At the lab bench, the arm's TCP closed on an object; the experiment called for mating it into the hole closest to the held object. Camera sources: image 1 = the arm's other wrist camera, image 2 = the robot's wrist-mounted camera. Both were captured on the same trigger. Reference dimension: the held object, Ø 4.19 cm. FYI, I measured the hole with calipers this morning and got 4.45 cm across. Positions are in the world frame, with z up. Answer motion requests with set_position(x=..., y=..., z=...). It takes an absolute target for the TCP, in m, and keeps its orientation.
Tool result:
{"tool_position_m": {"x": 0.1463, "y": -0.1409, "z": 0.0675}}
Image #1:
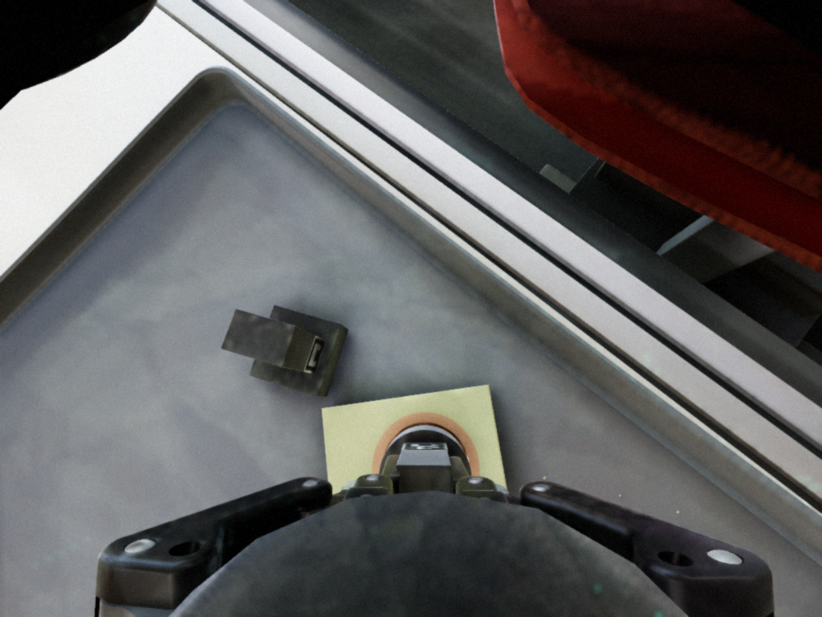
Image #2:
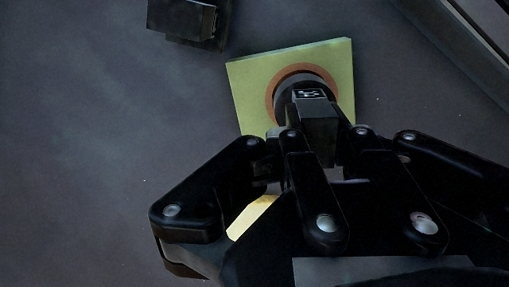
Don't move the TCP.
set_position(x=0.1463, y=-0.1409, z=0.0675)
